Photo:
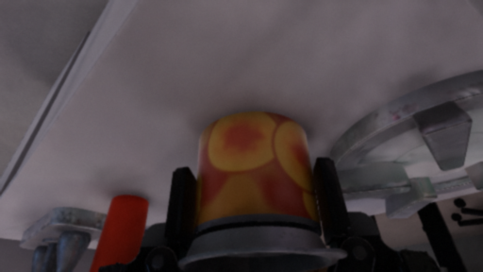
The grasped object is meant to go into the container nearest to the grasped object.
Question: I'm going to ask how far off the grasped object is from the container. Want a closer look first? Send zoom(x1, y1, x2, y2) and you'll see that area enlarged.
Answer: zoom(120, 2, 390, 272)
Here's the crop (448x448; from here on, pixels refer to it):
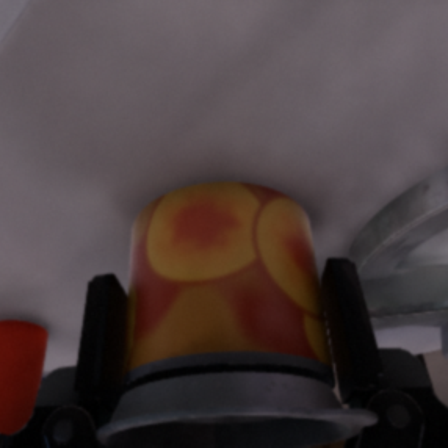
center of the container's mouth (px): [228, 392]
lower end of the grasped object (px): [226, 400]
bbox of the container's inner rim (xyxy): [125, 363, 332, 411]
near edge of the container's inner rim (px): [227, 363]
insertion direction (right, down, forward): [-0.02, -0.83, 0.56]
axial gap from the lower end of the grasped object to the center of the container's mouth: 4.6 mm
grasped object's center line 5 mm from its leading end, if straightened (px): [227, 421]
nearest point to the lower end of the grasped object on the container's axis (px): [228, 409]
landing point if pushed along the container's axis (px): [225, 382]

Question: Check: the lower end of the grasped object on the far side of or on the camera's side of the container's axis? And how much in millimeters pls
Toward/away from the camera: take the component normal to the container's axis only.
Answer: 12.0 mm to the camera's side

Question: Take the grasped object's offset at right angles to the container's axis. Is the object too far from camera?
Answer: No
